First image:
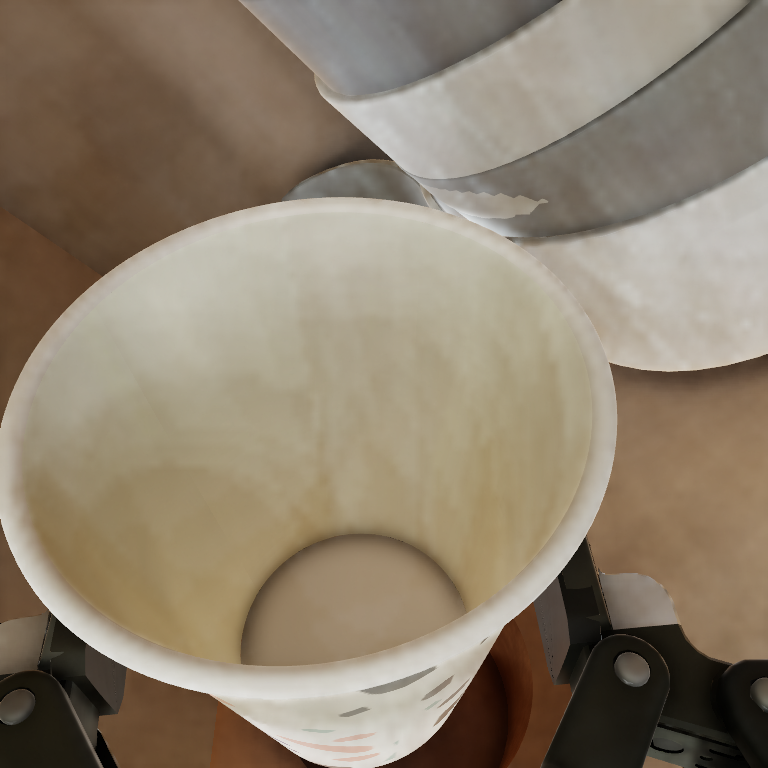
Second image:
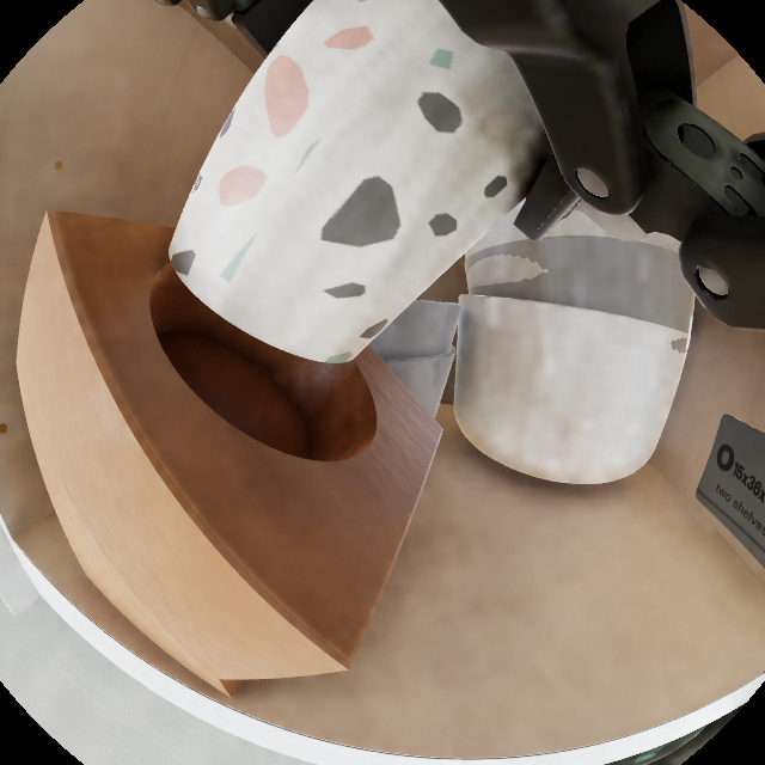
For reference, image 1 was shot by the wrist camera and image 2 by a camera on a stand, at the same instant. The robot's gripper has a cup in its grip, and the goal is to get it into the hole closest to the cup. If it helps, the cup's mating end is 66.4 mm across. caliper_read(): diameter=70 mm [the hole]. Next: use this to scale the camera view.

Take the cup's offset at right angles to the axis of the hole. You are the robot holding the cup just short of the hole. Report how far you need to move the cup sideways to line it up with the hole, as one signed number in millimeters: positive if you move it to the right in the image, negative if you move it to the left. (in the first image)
+14.1 mm
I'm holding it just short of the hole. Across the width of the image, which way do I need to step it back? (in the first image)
To the right.
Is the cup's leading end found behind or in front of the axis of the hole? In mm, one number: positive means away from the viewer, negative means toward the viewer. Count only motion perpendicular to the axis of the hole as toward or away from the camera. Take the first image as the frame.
0.5
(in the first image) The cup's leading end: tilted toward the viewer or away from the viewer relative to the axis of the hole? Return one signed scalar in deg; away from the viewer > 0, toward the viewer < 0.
2
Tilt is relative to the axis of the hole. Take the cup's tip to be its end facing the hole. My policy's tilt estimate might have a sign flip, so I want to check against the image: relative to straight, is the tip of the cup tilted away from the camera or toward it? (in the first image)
The tip is tilted away from the camera.
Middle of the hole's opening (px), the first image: (405, 668)
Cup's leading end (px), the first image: (356, 645)
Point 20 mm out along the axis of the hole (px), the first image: (414, 640)
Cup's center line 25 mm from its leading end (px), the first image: (350, 608)
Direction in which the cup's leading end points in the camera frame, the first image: [0.03, 0.64, 0.76]
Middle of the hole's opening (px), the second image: (278, 342)
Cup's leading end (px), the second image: (269, 290)
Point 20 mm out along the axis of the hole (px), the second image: (328, 285)
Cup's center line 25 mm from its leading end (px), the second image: (322, 213)
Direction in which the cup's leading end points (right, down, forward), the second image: [-0.62, 0.71, 0.34]
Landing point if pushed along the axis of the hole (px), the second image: (257, 306)
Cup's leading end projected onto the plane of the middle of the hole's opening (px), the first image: (355, 653)
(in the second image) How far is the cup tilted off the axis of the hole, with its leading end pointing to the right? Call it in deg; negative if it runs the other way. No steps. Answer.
6
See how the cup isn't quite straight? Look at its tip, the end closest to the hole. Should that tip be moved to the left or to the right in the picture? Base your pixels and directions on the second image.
Left
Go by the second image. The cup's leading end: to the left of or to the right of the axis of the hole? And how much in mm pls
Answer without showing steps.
10.6 mm left
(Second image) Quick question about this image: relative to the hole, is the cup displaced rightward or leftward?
It's displaced leftward.
